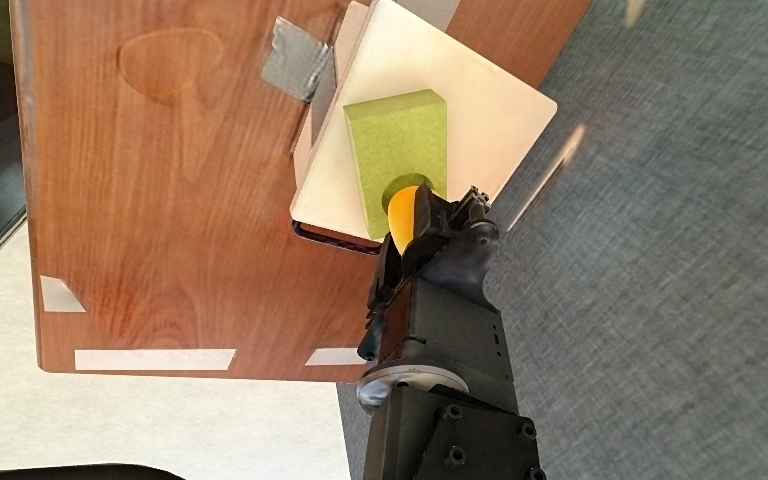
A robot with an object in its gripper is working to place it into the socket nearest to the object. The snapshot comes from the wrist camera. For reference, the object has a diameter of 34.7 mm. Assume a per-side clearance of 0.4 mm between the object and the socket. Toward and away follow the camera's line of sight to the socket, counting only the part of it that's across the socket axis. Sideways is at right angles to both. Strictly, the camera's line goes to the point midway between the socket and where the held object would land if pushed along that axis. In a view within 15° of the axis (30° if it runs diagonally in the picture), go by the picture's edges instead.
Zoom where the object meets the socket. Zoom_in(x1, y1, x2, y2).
zoom_in(360, 140, 480, 260)
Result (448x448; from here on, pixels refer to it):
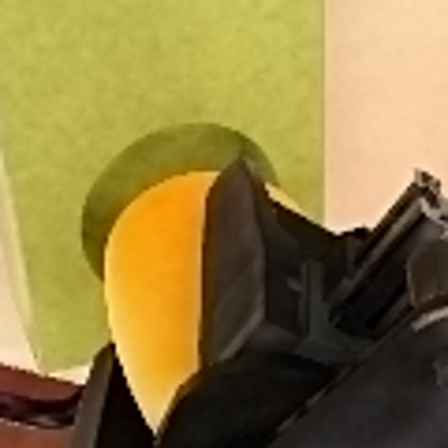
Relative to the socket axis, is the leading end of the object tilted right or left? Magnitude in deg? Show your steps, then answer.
Leading end at (212, 262)
10 mm back along its center line: (211, 298)
If it were straight, that would be at (232, 296)
The difference has a component of 18.4 px left
At about 6.42 px/mm, that's 18.4 / 6.42 = 2.9 mm
Its tail end leans asin(2.9 / 10) = 17° that way, so its leading end points right
So: 17° right
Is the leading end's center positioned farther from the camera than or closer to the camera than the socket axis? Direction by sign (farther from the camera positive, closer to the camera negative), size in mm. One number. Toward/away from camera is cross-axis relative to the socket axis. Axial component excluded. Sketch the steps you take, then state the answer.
Leading end at (212, 262), socket at (181, 217)
Gap along the axis ≈ 15.2 mm
Pushed straight in, it lands at (184, 215)
Its miss has a component of 0.1 px closer to the camera
Scale that way ≈ 4.76 px/mm
Offset = 0.1 / 4.76 = 0.0 mm
So: 0.0
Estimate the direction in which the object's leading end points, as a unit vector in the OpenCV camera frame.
[0.08, -0.62, 0.78]
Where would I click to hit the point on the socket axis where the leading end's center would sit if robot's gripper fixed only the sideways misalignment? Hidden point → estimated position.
(208, 264)
